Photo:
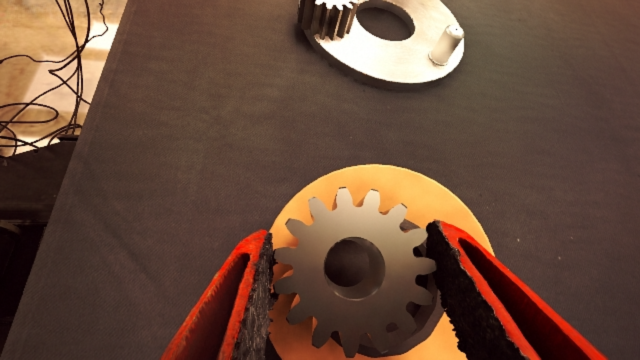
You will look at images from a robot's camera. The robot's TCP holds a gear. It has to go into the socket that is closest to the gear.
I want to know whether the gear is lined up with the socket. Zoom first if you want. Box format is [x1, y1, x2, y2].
[140, 20, 480, 360]
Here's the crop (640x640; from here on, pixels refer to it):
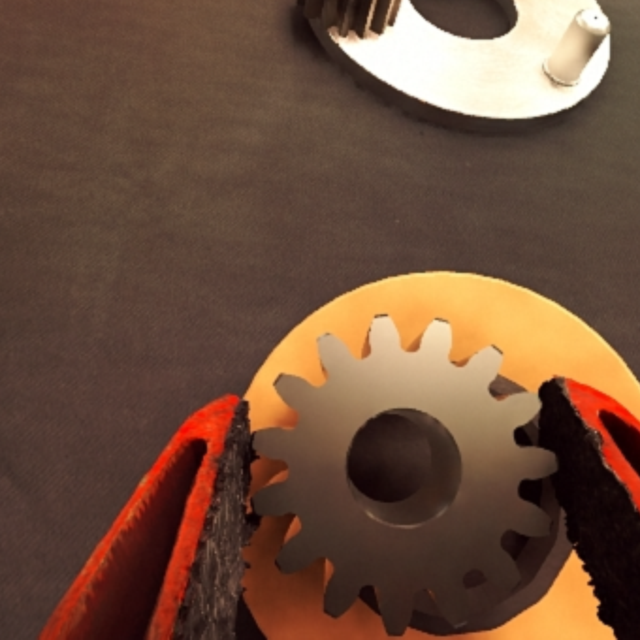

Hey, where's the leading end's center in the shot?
(387, 457)

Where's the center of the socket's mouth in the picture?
(443, 492)

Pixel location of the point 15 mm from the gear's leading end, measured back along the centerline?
(396, 462)

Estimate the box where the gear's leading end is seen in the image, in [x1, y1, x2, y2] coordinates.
[268, 338, 508, 586]

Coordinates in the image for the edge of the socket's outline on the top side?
(440, 375)

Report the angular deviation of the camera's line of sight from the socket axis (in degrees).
9

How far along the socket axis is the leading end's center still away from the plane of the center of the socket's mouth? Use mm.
Hard to tell when looking along the axis: probably 6 to 20 mm. A look from the side would settle it.

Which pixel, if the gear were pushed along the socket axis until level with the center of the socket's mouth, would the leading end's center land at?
(387, 453)

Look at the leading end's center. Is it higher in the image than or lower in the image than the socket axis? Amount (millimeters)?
7 mm higher

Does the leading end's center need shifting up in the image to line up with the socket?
no

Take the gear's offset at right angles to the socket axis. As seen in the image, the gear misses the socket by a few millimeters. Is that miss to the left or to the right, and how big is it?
To the left, 10 mm

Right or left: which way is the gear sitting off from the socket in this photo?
left

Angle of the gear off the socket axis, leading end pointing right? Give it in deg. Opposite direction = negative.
-5

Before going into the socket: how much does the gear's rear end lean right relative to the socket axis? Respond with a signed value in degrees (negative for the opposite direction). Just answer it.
5
